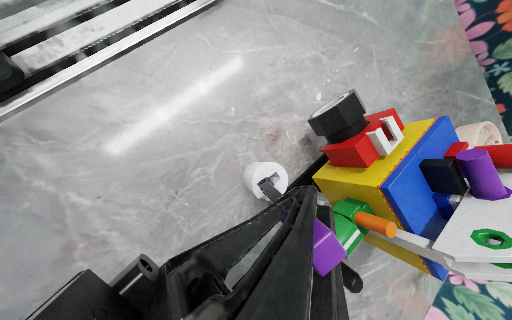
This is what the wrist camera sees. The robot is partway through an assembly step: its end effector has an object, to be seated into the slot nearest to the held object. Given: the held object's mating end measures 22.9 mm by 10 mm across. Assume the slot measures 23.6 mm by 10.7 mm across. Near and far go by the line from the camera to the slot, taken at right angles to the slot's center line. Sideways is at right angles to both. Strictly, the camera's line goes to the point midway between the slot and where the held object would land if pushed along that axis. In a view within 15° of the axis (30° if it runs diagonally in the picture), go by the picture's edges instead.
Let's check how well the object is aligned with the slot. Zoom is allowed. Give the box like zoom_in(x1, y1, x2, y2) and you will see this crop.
zoom_in(220, 140, 320, 240)
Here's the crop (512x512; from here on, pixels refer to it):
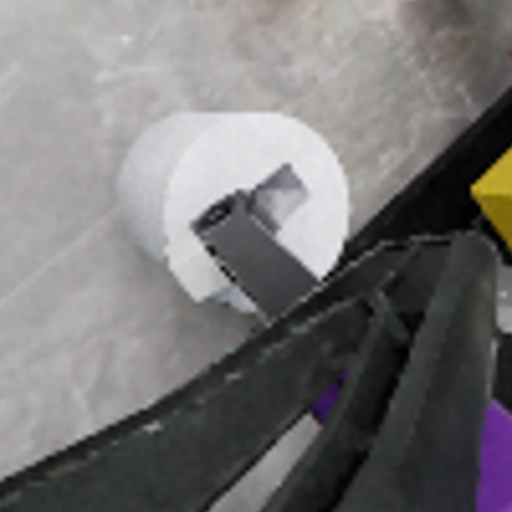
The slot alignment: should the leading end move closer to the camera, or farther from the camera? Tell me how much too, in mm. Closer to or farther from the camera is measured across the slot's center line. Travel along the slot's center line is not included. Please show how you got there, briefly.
Leading end at (214, 230), slot at (261, 211)
Gap along the axis ≈ 1.8 mm
Pushed straight in, it lands at (211, 228)
Its miss has a component of 41.2 px closer to the camera
Scale that way ≈ 4.23 px/mm
Offset = 41.2 / 4.23 = 9.7 mm
Answer: farther, 9.7 mm
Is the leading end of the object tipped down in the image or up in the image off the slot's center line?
up
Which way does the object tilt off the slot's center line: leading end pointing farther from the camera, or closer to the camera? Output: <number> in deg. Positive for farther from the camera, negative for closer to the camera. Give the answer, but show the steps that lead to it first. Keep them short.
Leading end at (214, 230)
50 mm back along its center line: (280, 310)
If it were straight, that would be at (320, 278)
The difference has a component of 24.9 px closer to the camera
At about 5.9 px/mm, that's 24.9 / 5.9 = 4.2 mm
Its rear end leans asin(4.2 / 50) = 5° that way, so its leading end points farther from the camera
Answer: 5
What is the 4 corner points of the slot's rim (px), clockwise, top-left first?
(208, 226), (287, 159), (313, 196), (236, 264)
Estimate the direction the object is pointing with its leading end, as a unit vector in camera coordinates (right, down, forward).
[-0.16, -0.08, 0.98]
